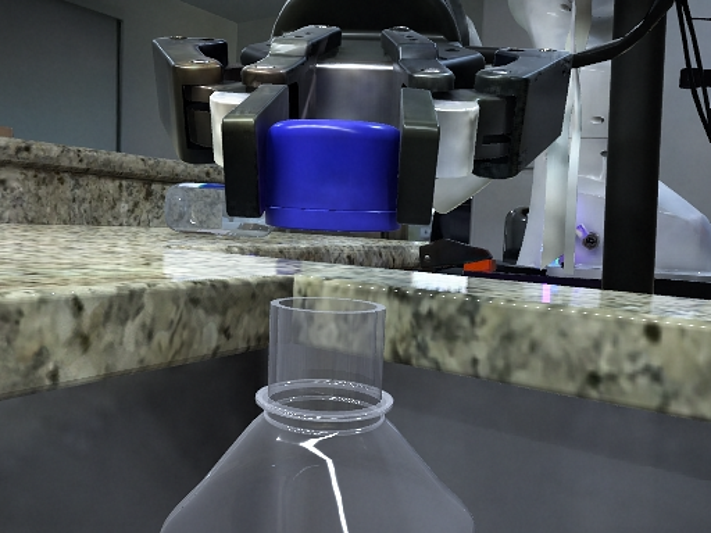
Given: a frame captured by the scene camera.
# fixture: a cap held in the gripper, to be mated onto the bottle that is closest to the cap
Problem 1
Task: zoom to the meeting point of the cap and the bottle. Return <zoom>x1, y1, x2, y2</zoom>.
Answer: <zoom>180, 70, 520, 410</zoom>
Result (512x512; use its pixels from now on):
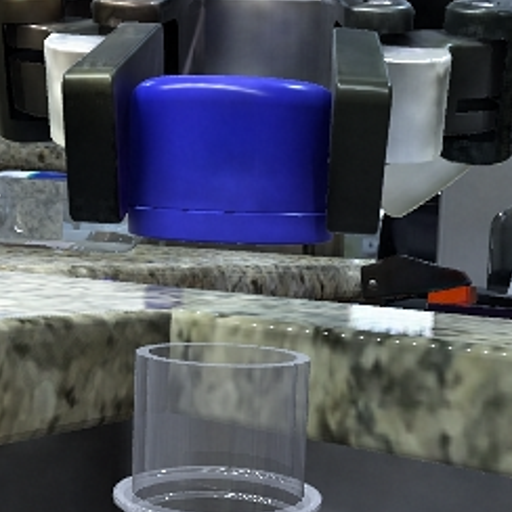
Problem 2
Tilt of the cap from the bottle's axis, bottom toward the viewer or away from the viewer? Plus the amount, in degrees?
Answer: 3 deg away
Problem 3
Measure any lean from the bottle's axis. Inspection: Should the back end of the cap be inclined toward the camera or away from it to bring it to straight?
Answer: The back end should be inclined 3° away from the camera.
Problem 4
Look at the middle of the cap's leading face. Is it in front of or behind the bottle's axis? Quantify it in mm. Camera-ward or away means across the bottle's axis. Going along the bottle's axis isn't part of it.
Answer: Hard to tell from this view: probably between 1 mm in front and 9 mm behind. I'd look again from closer, or from another side.
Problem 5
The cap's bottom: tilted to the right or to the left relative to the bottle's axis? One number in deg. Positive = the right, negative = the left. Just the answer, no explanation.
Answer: 1
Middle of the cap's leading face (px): (230, 236)
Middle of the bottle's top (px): (223, 353)
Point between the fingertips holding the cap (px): (225, 160)
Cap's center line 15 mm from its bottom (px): (233, 133)
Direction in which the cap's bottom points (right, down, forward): [-0.04, 0.99, 0.13]
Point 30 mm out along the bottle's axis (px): (233, 146)
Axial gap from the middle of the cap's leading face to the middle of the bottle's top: 17 mm
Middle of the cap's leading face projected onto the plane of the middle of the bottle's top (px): (224, 351)
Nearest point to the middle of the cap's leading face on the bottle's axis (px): (229, 236)
